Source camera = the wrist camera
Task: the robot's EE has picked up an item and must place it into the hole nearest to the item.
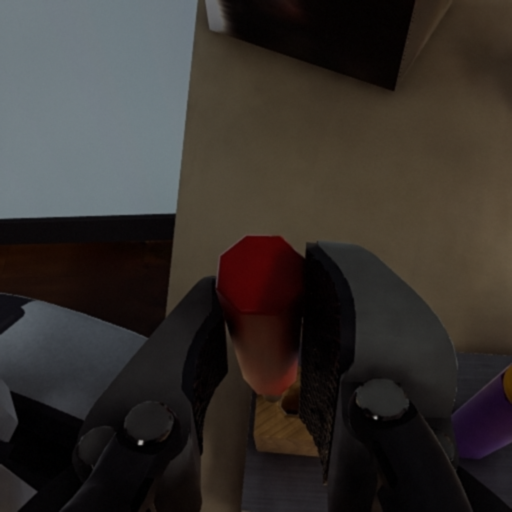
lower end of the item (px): [272, 392]
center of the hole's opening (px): [292, 400]
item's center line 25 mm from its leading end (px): [271, 378]
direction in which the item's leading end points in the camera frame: [0.05, 0.45, 0.89]
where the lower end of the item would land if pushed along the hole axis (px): [272, 392]
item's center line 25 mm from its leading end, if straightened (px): [271, 373]
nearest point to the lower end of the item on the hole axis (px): [292, 400]
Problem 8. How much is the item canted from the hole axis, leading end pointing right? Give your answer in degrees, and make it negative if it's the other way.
0
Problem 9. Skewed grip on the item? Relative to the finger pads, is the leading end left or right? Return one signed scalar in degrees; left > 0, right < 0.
-1
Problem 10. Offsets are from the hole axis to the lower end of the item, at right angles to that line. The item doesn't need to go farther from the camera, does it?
No, it doesn't.
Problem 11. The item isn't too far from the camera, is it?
Yes, it is.
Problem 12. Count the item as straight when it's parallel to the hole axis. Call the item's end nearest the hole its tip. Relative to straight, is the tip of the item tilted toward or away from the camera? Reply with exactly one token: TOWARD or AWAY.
AWAY
